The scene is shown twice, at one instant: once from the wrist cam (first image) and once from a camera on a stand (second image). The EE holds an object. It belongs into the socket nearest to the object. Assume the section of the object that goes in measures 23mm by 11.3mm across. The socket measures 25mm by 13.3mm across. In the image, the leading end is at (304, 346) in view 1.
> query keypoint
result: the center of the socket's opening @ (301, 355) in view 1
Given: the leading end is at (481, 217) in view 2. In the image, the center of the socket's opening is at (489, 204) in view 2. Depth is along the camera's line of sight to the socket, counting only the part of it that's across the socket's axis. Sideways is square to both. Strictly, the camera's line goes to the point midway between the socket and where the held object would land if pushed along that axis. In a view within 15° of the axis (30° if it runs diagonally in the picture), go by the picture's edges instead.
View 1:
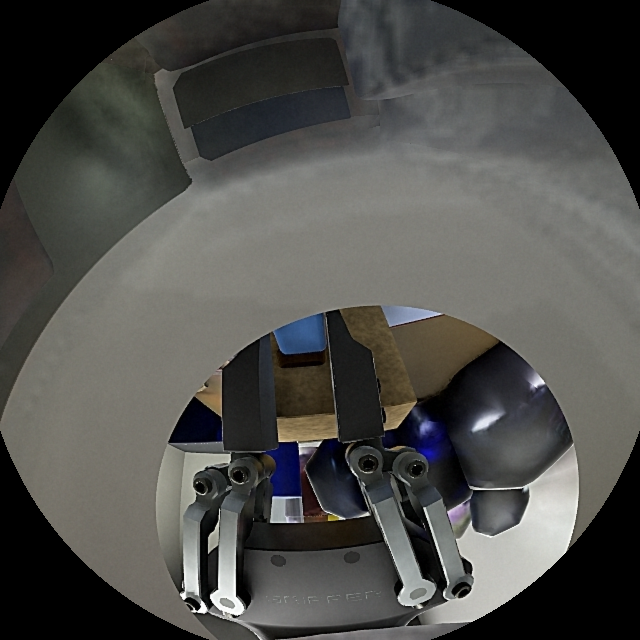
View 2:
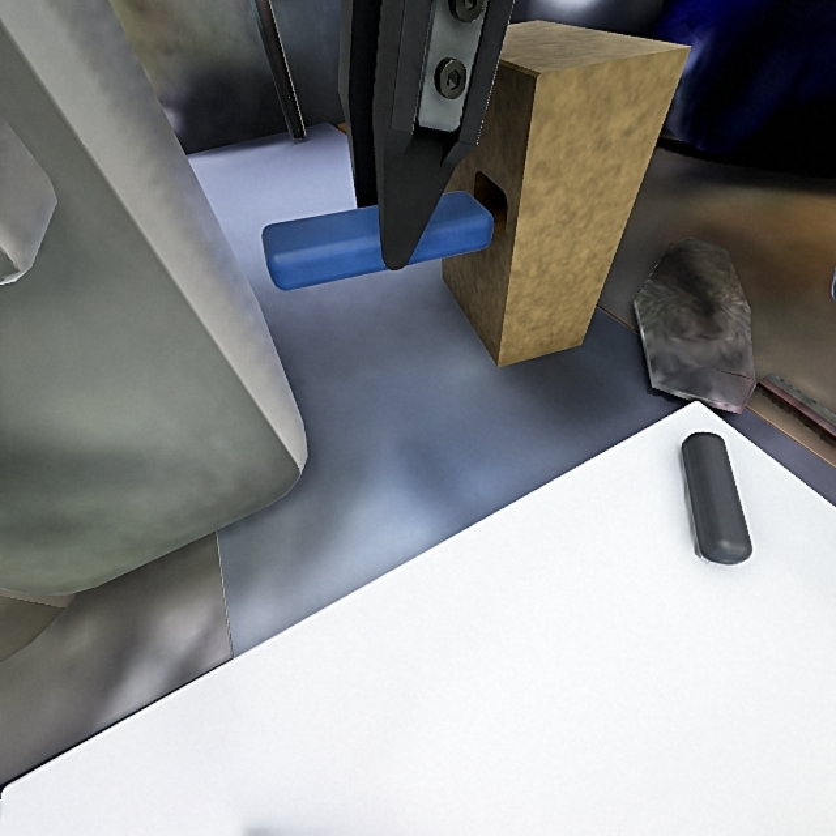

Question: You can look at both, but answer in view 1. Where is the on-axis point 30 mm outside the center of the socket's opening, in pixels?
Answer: (295, 310)
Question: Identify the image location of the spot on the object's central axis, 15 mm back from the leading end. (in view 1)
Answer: (299, 327)
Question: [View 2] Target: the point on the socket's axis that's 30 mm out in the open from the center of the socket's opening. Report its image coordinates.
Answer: (396, 224)
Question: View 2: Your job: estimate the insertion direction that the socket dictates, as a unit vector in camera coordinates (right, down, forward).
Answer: [0.96, -0.27, 0.11]
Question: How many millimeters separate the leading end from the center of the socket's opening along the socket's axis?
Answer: 1.6 mm
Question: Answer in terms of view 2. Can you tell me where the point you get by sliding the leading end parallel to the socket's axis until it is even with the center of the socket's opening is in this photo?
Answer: (485, 216)
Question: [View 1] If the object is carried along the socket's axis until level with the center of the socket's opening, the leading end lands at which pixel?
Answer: (304, 348)
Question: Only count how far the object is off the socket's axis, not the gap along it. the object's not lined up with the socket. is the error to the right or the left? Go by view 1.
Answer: to the right
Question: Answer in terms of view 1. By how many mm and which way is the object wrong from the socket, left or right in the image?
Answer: 2.2 mm right
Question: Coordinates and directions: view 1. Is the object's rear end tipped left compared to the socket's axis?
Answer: yes
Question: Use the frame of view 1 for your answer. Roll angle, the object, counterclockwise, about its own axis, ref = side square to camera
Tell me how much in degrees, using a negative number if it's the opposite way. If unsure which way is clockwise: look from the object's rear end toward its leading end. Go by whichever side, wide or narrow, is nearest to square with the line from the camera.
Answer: -8
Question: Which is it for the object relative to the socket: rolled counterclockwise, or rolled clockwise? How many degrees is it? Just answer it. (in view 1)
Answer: clockwise, 1°
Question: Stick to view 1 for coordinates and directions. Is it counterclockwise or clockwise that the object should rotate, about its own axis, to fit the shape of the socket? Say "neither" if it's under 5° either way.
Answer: neither
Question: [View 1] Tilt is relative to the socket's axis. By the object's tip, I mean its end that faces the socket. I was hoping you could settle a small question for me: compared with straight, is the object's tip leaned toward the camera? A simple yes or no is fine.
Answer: No
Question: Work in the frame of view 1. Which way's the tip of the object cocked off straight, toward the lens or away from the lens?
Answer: Away
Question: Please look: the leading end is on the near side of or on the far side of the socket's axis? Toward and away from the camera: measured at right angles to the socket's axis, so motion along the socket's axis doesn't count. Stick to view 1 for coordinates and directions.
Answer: far side
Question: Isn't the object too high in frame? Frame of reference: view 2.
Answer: No
